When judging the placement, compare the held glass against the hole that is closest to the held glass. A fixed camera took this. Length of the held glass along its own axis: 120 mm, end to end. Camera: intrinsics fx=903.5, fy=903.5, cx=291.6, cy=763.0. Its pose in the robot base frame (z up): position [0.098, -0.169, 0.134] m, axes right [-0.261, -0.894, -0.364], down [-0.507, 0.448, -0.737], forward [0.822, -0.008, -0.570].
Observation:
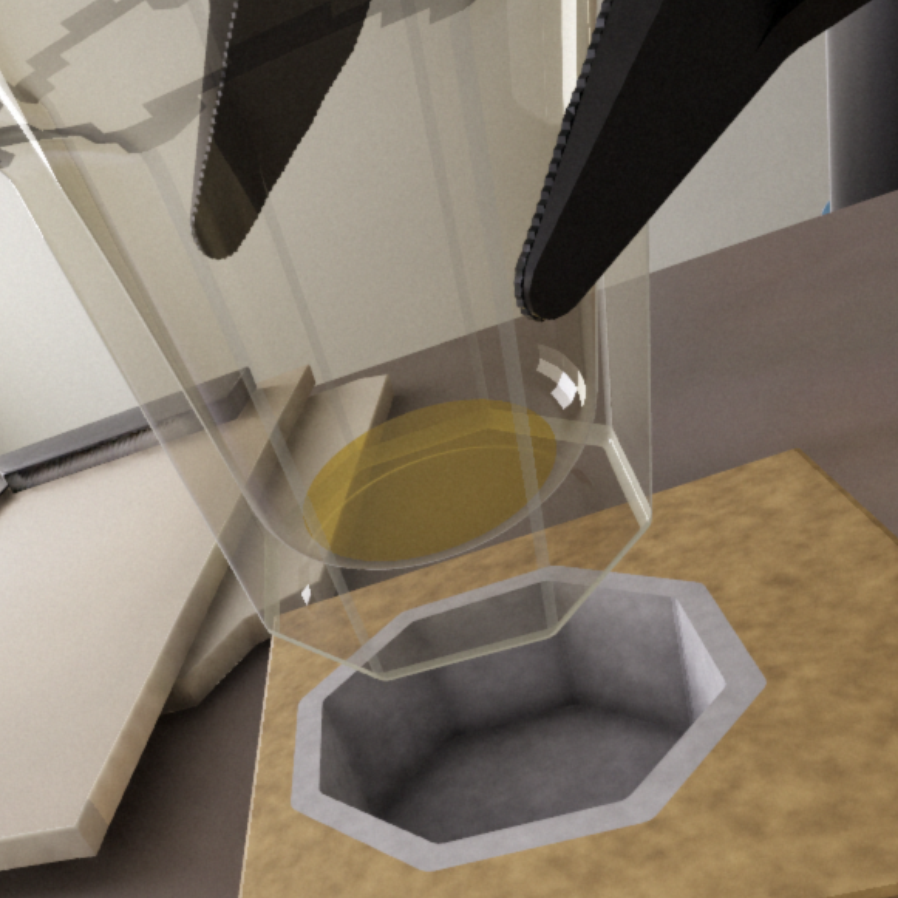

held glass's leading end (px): (442, 540)
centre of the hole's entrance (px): (499, 693)
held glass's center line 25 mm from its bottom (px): (403, 401)
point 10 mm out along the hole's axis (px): (485, 644)
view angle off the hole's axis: 55 degrees
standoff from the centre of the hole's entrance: 23.7 mm
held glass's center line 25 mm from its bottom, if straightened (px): (396, 390)
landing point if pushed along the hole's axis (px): (478, 657)
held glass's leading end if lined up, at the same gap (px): (463, 571)

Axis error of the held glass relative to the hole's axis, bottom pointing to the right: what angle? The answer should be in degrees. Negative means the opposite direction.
-1

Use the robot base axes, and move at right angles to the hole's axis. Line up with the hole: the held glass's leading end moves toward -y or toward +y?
+y

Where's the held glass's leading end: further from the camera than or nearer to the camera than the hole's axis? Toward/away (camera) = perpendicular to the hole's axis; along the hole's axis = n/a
further

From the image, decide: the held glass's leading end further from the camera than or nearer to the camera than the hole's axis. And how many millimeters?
further, 12.4 mm

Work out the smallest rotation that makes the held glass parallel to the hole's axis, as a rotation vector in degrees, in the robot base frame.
[2, 11, 0]

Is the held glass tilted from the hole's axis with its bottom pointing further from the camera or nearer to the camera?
further

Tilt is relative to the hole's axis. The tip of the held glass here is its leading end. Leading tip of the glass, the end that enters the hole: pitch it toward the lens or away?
Toward the lens

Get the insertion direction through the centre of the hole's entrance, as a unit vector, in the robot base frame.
[0.00, 0.00, -1.00]

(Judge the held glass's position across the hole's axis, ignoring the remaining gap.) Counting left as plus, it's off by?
1.7 mm

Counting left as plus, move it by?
-1.7 mm

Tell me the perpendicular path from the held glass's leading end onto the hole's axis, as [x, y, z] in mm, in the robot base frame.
[-12.4, 2.0, 0.0]
